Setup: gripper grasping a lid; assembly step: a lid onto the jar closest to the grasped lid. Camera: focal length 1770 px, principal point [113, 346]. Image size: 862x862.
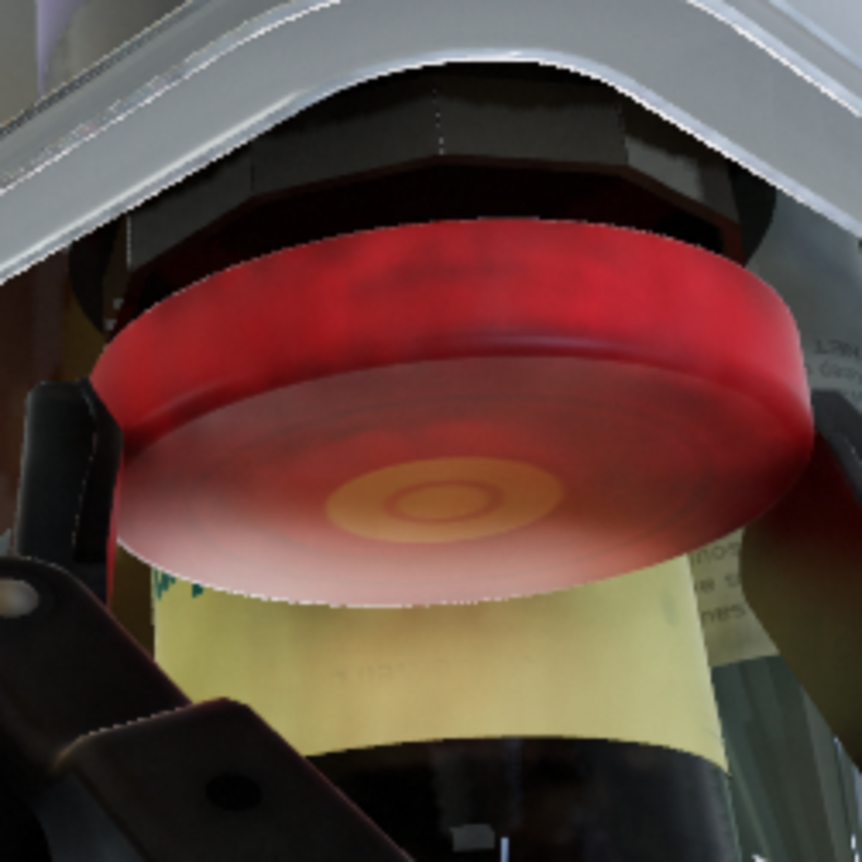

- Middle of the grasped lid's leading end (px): [431, 391]
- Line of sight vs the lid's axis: 66°
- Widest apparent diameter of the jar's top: 649 px
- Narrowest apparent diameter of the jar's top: 290 px
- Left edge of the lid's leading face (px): [93, 424]
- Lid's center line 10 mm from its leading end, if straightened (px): [443, 491]
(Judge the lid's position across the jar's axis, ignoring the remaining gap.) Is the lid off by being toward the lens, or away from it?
Away from the lens, 6.1 mm.
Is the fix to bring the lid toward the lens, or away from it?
Toward the lens, 6.1 mm.
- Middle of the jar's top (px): [423, 330]
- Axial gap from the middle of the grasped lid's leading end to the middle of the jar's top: 3.2 mm
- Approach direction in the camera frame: [-0.02, -0.89, 0.45]
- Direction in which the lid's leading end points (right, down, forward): [-0.01, -0.90, 0.44]
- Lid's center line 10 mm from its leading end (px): [442, 492]
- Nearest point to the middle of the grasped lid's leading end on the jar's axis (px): [427, 363]
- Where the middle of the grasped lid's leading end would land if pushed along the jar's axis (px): [428, 359]
